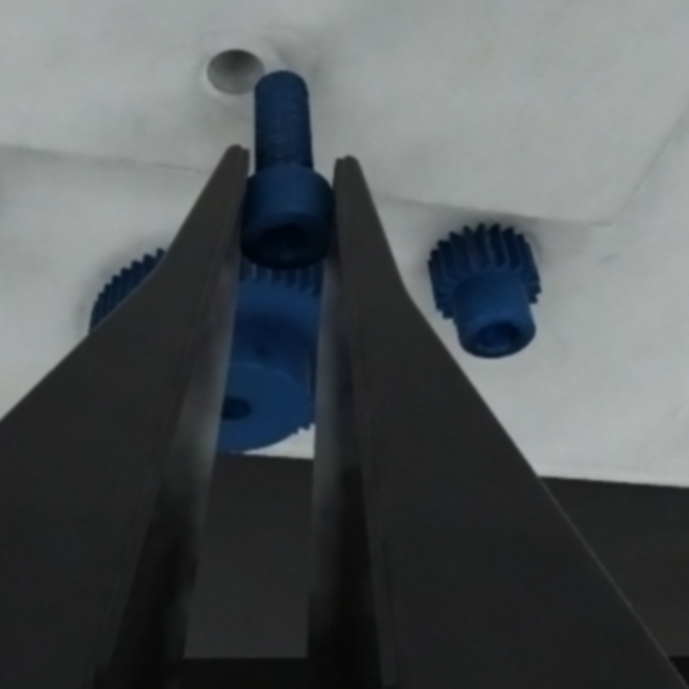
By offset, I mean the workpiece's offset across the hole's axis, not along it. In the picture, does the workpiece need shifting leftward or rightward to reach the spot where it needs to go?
It needs shifting leftward.
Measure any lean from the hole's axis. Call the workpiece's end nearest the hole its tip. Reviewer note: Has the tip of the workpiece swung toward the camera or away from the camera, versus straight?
The tip has swung 4° toward the camera.
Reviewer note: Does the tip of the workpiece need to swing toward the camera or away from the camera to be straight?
The tip needs to swing 4° away from the camera.
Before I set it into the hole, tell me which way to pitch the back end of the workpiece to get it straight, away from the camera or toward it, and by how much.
Toward the camera by 4°
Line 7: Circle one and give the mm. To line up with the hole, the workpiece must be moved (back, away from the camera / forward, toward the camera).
Back, away from the camera, 2 mm
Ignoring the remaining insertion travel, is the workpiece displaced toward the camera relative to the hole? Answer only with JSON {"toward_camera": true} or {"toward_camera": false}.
{"toward_camera": true}
